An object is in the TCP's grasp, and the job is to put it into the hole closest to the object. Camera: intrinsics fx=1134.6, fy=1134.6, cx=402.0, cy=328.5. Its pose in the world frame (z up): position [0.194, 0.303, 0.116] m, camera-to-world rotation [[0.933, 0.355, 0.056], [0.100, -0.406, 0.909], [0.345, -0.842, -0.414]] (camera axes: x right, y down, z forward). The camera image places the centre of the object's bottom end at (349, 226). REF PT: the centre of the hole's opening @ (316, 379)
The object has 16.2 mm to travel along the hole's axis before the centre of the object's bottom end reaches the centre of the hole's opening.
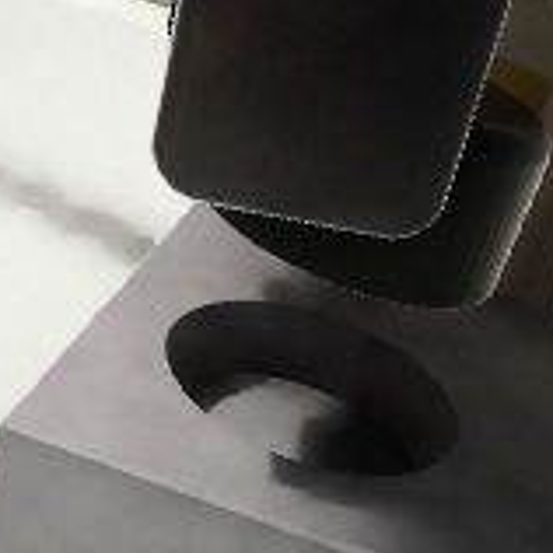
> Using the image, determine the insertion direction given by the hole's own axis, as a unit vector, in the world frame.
[0.00, 0.00, -1.00]
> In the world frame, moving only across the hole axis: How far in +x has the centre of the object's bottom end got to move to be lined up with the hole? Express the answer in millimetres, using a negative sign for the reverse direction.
+2
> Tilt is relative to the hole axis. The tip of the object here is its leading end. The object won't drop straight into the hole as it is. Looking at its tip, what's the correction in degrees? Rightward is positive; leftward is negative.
+2°
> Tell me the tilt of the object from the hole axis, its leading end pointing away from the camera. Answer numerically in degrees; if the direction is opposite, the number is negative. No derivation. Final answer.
-1
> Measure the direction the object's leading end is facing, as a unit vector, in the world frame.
[-0.03, -0.01, -1.00]
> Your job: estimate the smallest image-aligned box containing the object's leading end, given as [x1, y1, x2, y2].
[196, 153, 492, 311]
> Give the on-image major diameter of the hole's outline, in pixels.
308 px
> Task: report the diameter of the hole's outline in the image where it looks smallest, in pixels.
148 px
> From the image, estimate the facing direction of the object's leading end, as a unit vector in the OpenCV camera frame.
[-0.38, 0.84, 0.40]
